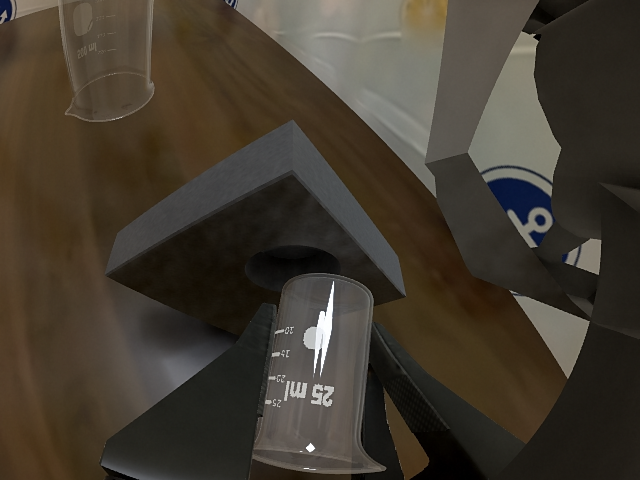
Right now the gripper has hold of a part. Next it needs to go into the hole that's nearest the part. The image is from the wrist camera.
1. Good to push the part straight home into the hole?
Not yet. Tilt the part's back end 11° right and 4° to the near side, pivoting on its leading end. Shift the part 12 mm left and 5 mm to the near side. Then push it straight in.
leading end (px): (328, 289)
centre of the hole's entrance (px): (292, 271)
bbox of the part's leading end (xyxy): [286, 270, 371, 304]
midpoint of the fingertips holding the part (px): (319, 325)
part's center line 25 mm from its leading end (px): (319, 358)
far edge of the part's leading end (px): (328, 303)
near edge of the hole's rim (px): (289, 245)
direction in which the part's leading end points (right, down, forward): [0.13, -0.85, 0.51]
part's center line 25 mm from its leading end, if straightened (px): (333, 358)
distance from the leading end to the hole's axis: 13 mm
